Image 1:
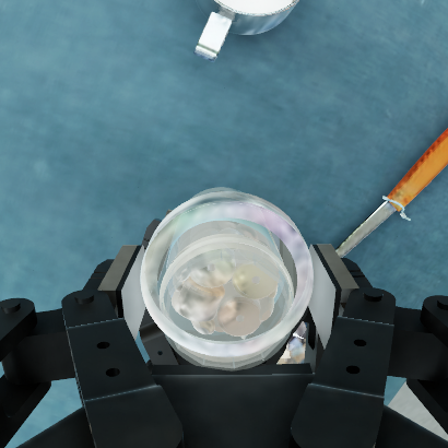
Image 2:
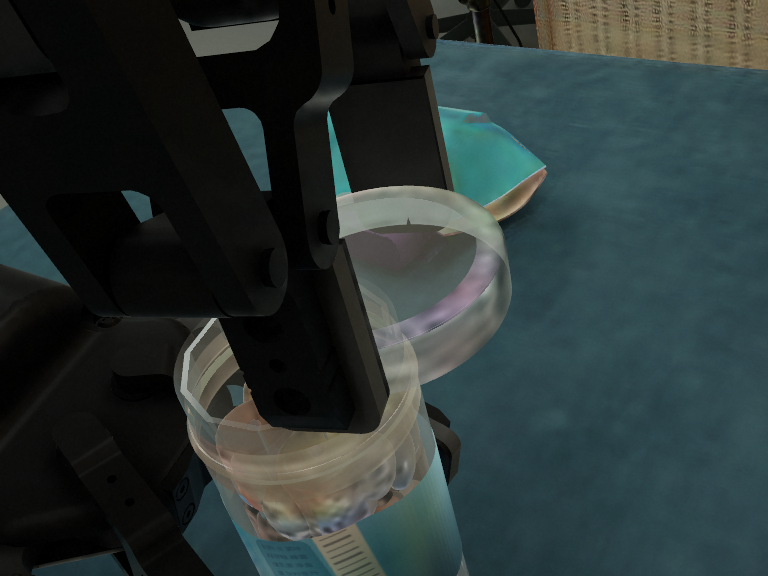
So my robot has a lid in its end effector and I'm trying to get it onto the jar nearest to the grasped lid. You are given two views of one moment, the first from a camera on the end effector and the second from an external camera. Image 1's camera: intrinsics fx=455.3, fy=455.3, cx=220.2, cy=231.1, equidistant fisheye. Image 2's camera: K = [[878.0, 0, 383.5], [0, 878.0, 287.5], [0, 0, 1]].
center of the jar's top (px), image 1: (230, 317)
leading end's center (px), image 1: (226, 271)
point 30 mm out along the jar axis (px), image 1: (233, 362)
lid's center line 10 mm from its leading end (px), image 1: (227, 284)
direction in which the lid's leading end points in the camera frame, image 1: [-0.01, -0.32, 0.95]
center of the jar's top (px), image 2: (284, 347)
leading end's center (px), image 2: (377, 301)
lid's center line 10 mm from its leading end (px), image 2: (366, 263)
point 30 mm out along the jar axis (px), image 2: (241, 238)
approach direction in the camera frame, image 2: [0.22, 0.77, 0.60]
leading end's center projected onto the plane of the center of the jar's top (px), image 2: (389, 343)
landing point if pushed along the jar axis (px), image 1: (226, 258)

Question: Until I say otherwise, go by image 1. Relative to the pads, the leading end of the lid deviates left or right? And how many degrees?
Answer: 1° left

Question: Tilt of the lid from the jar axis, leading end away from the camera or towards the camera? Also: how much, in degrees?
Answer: 0°

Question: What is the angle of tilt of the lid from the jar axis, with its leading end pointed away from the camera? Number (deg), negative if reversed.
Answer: 0

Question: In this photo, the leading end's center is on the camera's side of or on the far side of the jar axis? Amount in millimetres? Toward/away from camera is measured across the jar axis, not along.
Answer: 24 mm to the camera's side

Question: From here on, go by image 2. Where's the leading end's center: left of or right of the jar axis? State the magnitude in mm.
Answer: 22 mm right
